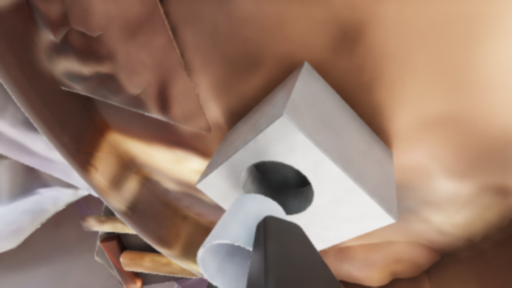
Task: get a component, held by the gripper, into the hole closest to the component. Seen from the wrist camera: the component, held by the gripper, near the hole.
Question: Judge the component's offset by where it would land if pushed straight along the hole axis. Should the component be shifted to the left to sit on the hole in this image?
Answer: No
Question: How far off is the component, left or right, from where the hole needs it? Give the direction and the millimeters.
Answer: 2 mm left
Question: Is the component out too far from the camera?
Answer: Yes
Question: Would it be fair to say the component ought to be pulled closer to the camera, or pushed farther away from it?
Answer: pulled
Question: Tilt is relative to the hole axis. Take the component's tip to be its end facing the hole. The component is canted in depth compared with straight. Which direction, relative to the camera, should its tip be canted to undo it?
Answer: Toward the camera
